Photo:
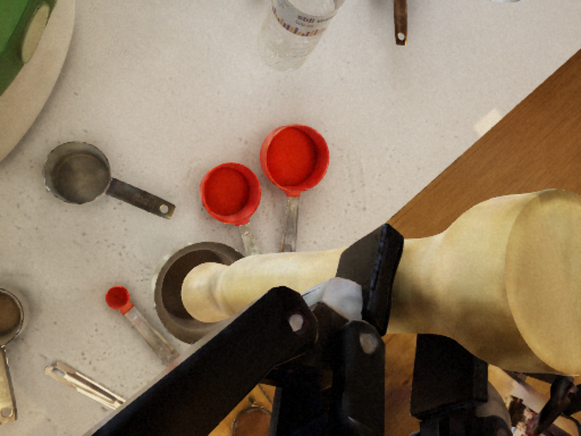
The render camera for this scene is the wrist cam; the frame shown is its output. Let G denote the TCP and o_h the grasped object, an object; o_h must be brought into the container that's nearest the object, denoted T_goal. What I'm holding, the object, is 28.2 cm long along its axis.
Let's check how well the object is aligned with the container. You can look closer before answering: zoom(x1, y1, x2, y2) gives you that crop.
zoom(80, 150, 300, 370)
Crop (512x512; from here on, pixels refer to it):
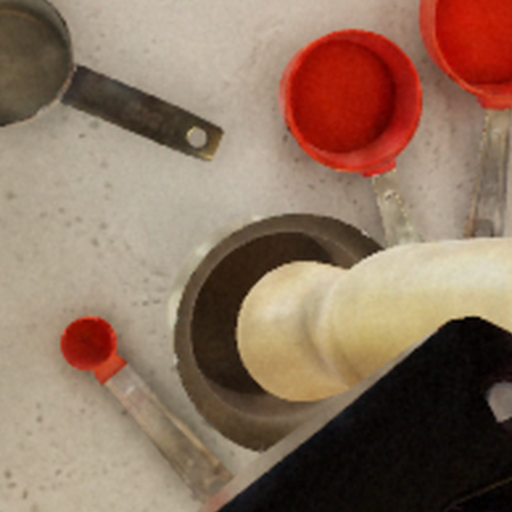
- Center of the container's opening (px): (298, 334)
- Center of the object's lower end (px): (304, 330)
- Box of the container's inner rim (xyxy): [177, 216, 414, 454]
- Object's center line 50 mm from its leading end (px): (353, 329)
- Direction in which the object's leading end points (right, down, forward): [-0.41, 0.14, 0.90]

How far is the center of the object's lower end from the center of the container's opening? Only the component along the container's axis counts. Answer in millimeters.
Hard to tell from nearly end-on: probably 1 to 41 mm. A side view would help.
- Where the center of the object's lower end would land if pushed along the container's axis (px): (295, 325)
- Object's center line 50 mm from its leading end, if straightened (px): (325, 344)

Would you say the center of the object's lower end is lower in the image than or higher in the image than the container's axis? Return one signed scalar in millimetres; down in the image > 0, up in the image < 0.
-3.1

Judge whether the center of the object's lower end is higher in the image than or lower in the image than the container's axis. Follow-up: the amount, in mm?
Higher, 3.1 mm

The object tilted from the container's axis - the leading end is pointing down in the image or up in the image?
Down

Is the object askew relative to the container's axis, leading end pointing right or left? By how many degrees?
Left, 8.7 deg

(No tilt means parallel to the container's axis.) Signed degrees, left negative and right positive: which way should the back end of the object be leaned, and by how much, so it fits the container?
-8.7°
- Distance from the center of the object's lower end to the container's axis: 3.3 mm
